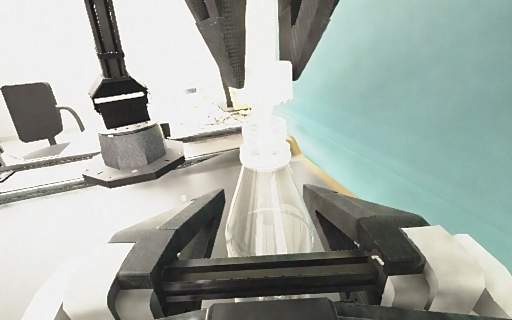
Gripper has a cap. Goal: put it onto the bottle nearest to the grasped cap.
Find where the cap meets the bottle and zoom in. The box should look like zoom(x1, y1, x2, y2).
zoom(230, 40, 340, 150)
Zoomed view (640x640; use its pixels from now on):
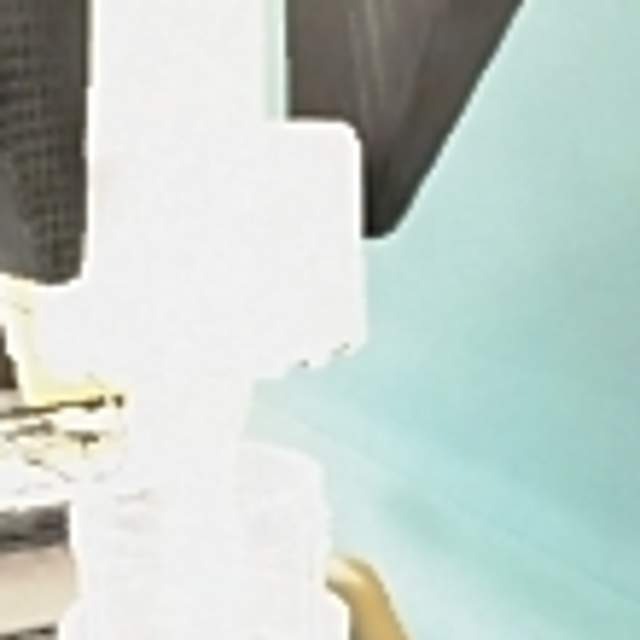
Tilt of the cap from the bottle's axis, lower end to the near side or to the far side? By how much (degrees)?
Near side, 1 degree
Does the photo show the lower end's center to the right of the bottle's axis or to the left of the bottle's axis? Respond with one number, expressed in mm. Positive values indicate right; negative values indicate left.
0.8
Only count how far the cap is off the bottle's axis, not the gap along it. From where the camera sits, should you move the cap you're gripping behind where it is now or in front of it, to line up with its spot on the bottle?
Behind
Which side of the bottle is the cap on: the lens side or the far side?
the lens side
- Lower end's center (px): [200, 348]
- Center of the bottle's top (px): [197, 475]
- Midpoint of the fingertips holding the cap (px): [221, 260]
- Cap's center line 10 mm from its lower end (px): [193, 236]
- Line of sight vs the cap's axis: 79 degrees
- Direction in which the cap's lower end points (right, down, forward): [0.08, 0.90, 0.43]
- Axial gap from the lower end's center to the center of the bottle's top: 13.6 mm
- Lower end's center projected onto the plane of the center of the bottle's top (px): [206, 489]
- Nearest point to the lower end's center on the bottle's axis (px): [191, 339]
